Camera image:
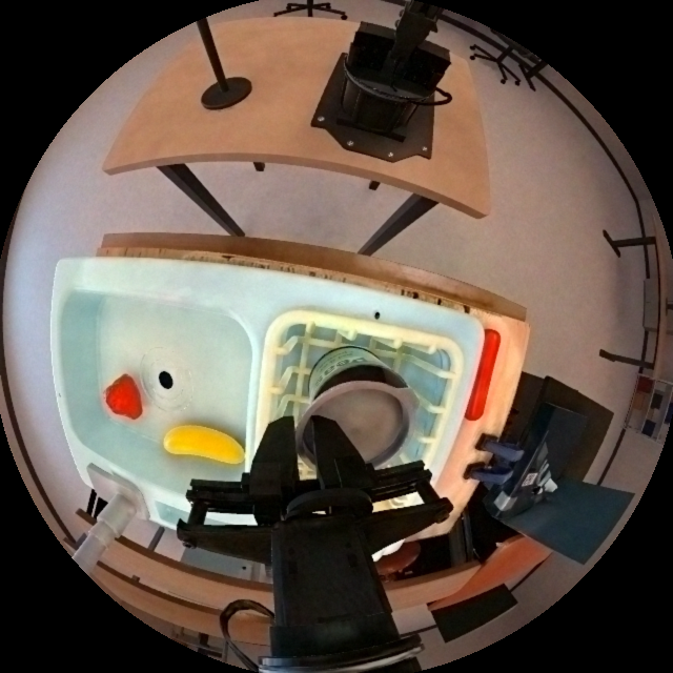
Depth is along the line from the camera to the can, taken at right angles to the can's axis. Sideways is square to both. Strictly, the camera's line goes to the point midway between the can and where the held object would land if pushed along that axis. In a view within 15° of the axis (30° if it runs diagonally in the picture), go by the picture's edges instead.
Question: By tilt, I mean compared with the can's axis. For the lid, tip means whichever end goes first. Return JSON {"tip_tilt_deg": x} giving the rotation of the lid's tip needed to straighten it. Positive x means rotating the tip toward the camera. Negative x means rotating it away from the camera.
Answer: {"tip_tilt_deg": -8}
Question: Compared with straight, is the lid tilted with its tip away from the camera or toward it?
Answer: It's tilted with its tip toward the camera.
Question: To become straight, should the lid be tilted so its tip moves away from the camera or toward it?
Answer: It should be tilted so its tip moves away from the camera.
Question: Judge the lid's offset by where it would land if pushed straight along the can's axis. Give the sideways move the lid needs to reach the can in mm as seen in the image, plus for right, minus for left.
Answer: +8 mm
